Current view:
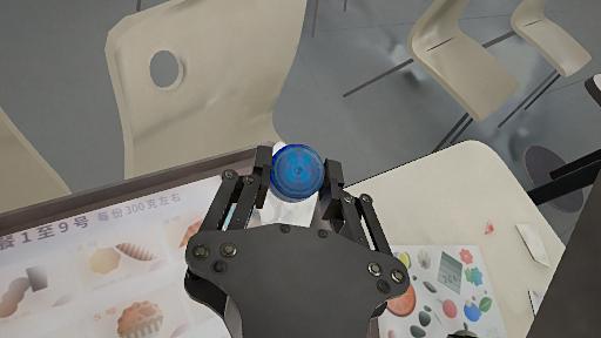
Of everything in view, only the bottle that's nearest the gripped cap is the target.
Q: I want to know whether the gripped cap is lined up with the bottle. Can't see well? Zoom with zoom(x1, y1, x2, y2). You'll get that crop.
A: zoom(210, 110, 330, 230)
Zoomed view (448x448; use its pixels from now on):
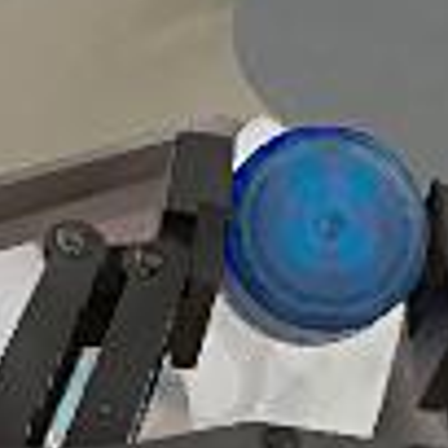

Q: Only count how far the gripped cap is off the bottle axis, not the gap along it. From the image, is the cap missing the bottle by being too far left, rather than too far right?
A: No

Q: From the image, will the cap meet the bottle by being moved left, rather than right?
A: Yes

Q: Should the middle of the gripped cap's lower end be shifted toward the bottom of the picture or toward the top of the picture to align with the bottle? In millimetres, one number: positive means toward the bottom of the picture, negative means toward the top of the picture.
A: 7.3

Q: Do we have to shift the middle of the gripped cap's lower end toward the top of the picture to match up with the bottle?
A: No

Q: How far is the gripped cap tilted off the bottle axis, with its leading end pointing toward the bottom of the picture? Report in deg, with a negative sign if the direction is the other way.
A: -15

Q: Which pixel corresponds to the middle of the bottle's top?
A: [201, 353]

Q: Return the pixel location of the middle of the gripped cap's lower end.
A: [305, 247]

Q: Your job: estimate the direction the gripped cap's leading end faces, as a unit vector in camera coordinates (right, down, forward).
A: [-0.24, 0.22, 0.95]

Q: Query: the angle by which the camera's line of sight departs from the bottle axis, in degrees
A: 26

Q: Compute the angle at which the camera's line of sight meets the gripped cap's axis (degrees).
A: 17

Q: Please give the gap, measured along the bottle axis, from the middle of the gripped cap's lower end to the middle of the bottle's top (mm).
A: 30.3

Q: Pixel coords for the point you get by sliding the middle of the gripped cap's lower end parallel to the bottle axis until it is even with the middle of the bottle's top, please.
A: [249, 321]

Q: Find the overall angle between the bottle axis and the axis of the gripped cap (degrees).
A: 16
